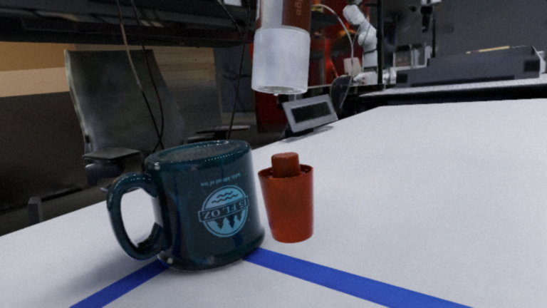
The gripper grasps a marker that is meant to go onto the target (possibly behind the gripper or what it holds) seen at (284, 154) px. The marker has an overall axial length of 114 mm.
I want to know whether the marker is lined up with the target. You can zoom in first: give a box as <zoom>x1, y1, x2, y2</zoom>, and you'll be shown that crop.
<zoom>200, 0, 400, 200</zoom>
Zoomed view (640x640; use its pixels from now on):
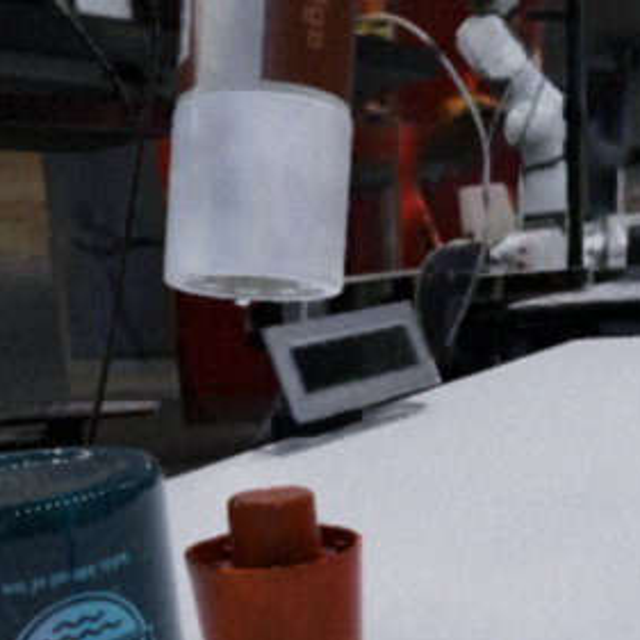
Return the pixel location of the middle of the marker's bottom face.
(252,288)
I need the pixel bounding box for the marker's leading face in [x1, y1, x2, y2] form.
[163, 272, 341, 301]
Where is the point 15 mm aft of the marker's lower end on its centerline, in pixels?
(261,135)
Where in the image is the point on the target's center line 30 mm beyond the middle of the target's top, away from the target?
(239,196)
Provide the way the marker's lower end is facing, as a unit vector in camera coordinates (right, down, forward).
[-0.06, 1.00, 0.04]
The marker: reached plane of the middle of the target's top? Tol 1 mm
no
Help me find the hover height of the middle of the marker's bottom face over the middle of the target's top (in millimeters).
21.0
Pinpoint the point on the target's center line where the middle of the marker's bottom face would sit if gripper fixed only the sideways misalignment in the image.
(248,288)
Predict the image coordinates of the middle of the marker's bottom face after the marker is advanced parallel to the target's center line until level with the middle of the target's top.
(273,493)
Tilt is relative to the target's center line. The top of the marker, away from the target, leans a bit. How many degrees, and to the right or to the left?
9° to the right
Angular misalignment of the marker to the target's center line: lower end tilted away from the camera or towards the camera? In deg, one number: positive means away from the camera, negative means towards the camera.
-10
